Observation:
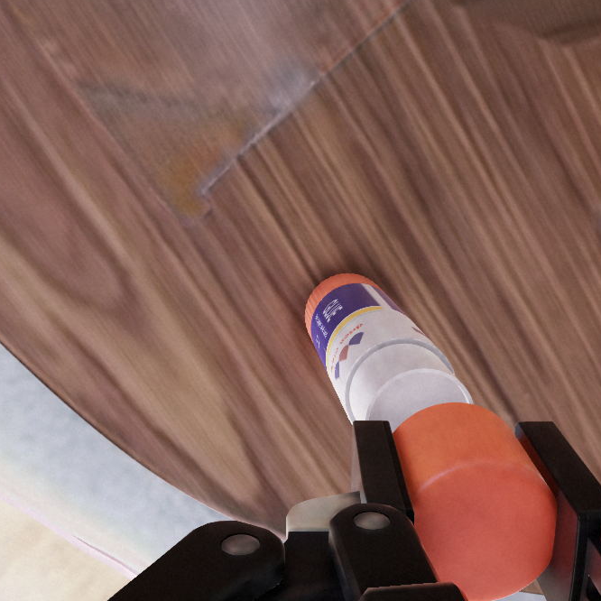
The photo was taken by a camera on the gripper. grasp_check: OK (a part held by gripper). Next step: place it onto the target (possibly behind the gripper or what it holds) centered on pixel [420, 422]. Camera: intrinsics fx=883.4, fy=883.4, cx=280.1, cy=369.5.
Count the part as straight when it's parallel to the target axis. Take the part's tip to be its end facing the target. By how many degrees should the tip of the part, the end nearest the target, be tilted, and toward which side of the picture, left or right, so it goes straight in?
4° to the left

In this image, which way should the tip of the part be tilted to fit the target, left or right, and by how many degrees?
Left, 4 degrees

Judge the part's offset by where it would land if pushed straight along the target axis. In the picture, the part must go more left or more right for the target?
More left

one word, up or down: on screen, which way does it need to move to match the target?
up

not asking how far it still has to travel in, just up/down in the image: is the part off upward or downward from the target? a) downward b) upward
a

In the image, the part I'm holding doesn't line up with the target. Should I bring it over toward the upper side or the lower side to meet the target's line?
upper
